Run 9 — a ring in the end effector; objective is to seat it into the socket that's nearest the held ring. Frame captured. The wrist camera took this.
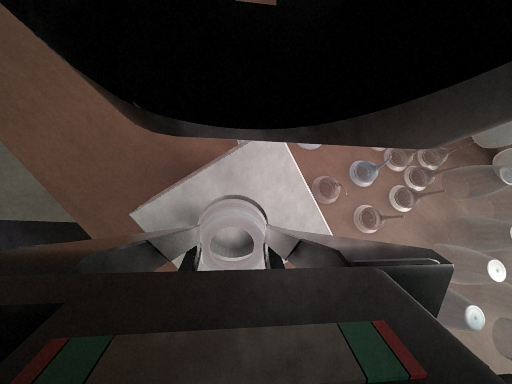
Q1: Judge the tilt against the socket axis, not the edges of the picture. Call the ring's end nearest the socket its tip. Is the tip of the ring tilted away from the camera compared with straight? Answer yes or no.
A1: yes

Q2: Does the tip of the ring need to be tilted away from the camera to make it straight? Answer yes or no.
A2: no
